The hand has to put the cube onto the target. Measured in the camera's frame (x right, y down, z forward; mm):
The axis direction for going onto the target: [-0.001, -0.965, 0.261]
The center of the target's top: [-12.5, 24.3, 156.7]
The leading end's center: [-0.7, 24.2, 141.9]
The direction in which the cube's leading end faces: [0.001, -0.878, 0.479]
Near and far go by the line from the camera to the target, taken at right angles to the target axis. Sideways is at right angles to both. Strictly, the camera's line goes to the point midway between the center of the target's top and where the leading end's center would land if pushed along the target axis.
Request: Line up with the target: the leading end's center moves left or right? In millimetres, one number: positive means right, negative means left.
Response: -11.2
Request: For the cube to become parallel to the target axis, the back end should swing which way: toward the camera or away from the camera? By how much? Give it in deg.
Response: away, 13 deg
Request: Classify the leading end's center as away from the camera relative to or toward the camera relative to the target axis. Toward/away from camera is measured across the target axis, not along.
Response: toward
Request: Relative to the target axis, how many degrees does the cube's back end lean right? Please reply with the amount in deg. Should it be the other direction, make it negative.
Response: -1
